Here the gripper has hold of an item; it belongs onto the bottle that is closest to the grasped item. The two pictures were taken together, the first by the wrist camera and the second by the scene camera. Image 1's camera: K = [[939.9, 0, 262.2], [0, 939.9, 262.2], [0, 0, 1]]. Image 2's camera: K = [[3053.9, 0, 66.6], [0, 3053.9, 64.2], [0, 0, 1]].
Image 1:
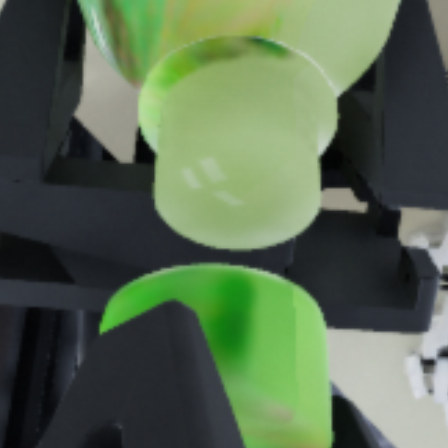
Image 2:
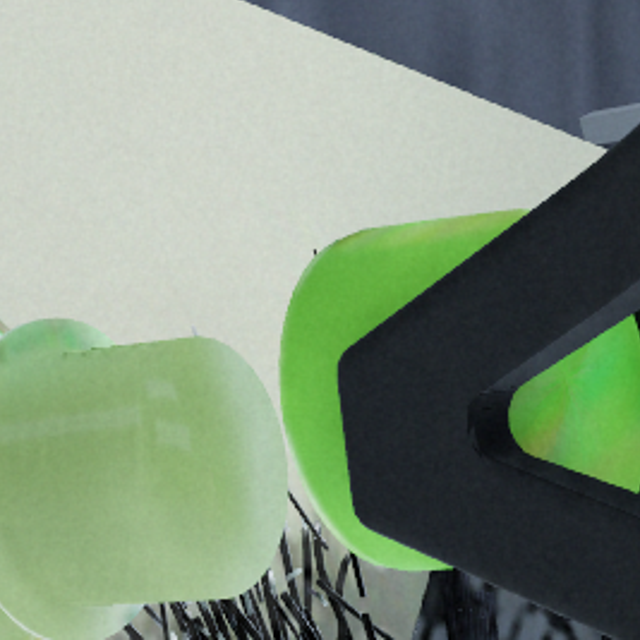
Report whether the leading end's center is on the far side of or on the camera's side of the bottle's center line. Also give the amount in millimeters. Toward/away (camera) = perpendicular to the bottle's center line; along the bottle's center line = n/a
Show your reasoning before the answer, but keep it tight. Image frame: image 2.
Image 2: leading end at (381, 400), bottle at (212, 466)
Image 1: leading end at (214, 326), bottle at (237, 199)
Let g be the gap along the axis, d the offset away from image 2's camera, and s the offset downward in image 2
s ≈ -4.2 mm
In image 2 it looks 15.5 mm out along the axis: 0.79 g + 0.61 d + 0.01 s = 15.5
In image 1 it looks 17.0 mm out along the axis: 0.76 g - 0.48 d - 0.43 s = 17.0
Solving: g = 19.8 mm, d = -0.2 mm
Answer: Camera's side, 0.2 mm
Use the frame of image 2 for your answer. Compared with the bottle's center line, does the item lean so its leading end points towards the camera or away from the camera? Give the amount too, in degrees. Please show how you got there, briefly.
If it were straight, the item would be seen about 56° from end-on
It's seen about 55° from end-on
Its back end leans 56 - 55 = 1° towards the camera, so its leading end points away from the camera
Answer: Away, 1 deg
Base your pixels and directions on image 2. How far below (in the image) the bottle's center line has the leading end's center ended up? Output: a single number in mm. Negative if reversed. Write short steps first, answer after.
Leading end at (381, 400), bottle at (212, 466)
Gap along the axis ≈ 19.7 mm
Pushed straight on, it lands at (205, 421)
Its miss has a component of 46.2 px up in the image
Scale that way ≈ 10.94 px/mm
Offset = 46.2 / 10.94 = 4.2 mm
Answer: -4.2
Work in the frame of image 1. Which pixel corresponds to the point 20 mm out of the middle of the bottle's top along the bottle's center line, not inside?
(236, 315)
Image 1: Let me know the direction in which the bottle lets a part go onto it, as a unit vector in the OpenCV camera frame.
[-0.01, -0.80, 0.59]
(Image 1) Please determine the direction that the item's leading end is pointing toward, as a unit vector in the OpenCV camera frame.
[-0.01, -0.82, 0.57]
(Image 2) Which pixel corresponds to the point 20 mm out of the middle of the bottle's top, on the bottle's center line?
(391, 447)
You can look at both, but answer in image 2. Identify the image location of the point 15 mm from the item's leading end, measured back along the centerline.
(524, 379)
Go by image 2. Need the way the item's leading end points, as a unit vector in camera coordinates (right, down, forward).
[-0.74, 0.19, 0.64]
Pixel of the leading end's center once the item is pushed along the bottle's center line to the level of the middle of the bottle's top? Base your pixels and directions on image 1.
(217, 212)
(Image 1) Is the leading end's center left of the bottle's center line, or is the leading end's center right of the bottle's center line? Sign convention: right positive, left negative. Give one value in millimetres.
-3.0
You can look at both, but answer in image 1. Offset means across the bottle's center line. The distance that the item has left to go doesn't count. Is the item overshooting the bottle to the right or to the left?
left
